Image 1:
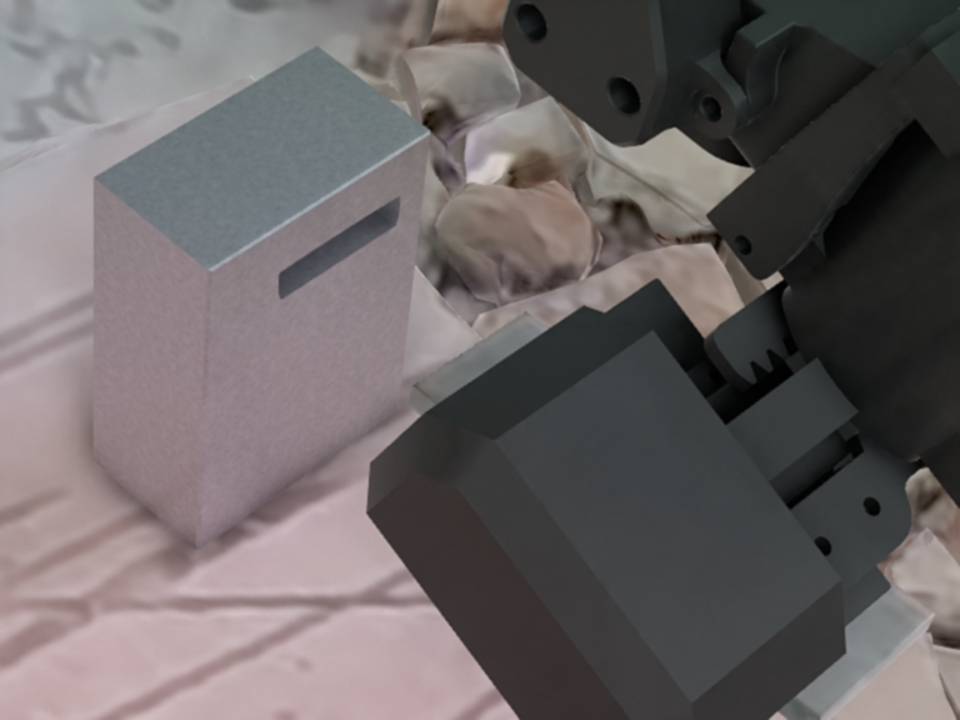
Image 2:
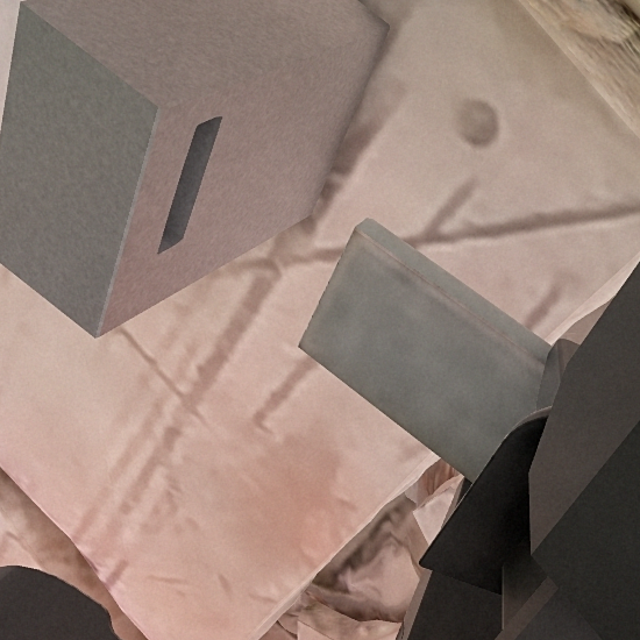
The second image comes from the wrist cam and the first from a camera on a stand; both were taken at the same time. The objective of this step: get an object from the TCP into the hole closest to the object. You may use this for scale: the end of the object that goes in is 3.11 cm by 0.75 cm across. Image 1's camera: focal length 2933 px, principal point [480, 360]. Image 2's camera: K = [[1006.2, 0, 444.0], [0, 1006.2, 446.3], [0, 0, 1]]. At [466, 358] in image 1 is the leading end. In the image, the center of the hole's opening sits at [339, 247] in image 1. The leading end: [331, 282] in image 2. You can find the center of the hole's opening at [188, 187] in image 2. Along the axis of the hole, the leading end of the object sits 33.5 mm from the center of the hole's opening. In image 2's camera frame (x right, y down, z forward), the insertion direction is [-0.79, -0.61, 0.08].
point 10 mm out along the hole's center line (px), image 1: [377, 277]
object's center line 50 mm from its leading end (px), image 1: [669, 517]
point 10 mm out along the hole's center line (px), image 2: [228, 217]
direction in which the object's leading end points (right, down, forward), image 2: [-0.80, -0.60, 0.08]
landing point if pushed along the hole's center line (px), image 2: [199, 181]
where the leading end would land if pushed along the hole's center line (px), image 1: [340, 258]
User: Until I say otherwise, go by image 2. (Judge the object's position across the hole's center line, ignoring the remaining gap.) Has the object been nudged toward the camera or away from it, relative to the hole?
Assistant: Away from it
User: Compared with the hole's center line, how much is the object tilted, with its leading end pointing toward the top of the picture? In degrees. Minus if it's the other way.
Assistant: -1
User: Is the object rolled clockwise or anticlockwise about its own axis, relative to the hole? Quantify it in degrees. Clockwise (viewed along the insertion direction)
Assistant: clockwise, 3°
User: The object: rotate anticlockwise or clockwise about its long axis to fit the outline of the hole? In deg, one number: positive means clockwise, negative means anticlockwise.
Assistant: -3
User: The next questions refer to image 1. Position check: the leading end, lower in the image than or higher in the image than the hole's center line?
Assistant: lower
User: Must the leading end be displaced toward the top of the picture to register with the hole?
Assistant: yes
